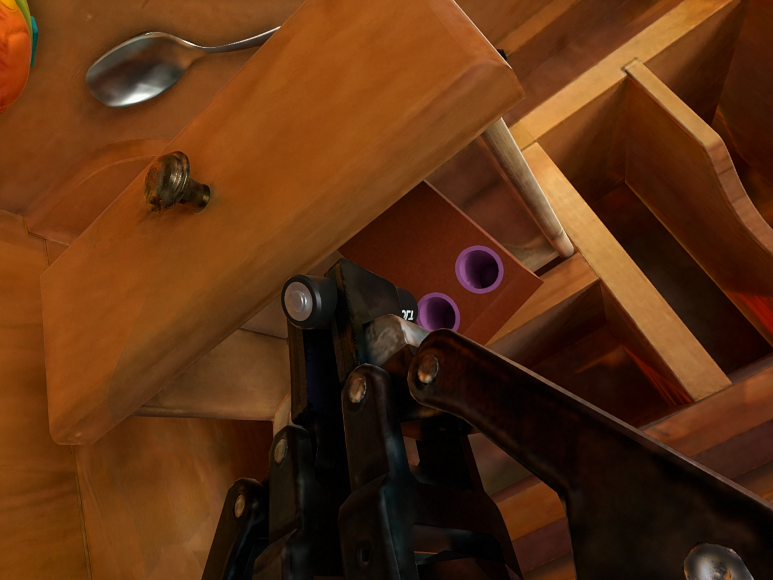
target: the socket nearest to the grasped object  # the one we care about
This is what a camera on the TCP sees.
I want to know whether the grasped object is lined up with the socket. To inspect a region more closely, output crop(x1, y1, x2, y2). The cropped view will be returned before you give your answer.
crop(260, 170, 490, 400)
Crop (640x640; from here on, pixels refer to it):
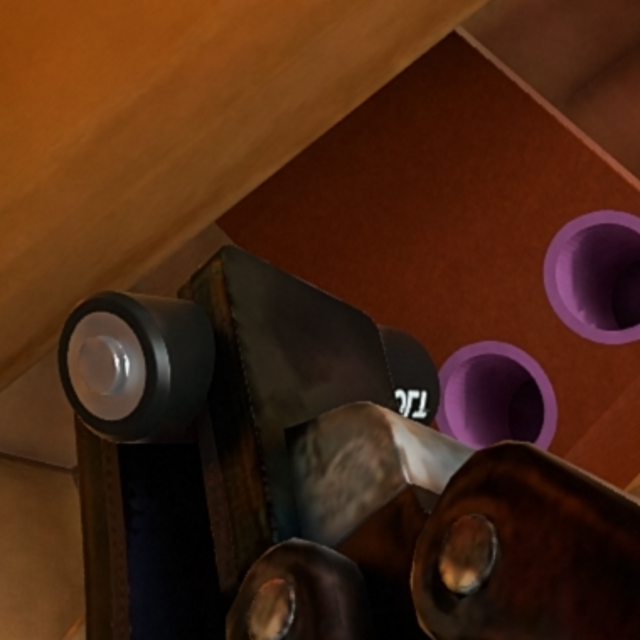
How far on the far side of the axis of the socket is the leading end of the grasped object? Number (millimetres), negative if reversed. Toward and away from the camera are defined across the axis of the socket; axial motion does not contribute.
0.2
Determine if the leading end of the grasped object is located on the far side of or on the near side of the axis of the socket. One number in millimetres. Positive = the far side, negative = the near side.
0.2
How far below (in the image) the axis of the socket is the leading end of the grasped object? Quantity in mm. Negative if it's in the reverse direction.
0.2
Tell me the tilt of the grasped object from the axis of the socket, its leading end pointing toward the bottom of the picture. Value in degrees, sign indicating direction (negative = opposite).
-7
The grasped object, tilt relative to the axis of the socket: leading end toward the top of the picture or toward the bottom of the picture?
Up
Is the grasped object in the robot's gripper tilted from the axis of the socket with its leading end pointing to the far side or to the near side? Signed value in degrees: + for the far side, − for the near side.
-1
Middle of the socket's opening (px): (493, 406)
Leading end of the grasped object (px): (396, 383)
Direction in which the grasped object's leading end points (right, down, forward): [0.57, 0.05, 0.82]
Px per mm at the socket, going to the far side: 6.6
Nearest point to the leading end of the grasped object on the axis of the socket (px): (398, 381)
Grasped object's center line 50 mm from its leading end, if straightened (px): (112, 309)
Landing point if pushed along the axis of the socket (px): (491, 407)
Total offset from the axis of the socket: 0.3 mm
